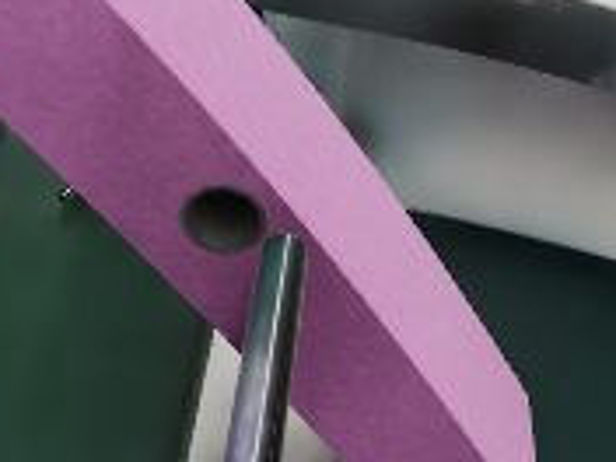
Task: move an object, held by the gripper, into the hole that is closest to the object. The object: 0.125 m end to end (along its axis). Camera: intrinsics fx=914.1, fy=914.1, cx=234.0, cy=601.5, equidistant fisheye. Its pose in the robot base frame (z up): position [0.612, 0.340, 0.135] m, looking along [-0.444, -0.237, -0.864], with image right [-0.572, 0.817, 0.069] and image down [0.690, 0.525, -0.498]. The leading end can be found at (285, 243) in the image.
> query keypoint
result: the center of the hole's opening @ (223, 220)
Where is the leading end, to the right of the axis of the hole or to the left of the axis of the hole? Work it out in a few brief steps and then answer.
Leading end at (285, 243), hole at (223, 220)
Gap along the axis ≈ 3.2 mm
Pushed straight in, it lands at (287, 228)
Its miss has a component of 64.6 px to the right
Scale that way ≈ 8.38 px/mm
Offset = 64.6 / 8.38 = 7.7 mm
Answer: right

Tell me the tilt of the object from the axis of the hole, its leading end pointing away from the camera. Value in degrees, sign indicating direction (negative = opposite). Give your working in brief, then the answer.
If it were straight, the object would be seen about 37° from end-on
It's seen about 47° from end-on
Its rear end leans 47 - 37 = 10° further from the camera, so its leading end points nearer to the camera
Answer: -10

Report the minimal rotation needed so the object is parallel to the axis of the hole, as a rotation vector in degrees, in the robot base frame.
[5, -8, 1]

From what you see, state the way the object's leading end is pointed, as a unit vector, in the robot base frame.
[-0.87, -0.46, 0.16]

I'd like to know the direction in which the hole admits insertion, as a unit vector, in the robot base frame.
[-0.88, -0.48, 0.00]
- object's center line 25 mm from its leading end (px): (259, 419)
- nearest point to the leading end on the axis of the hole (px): (220, 235)
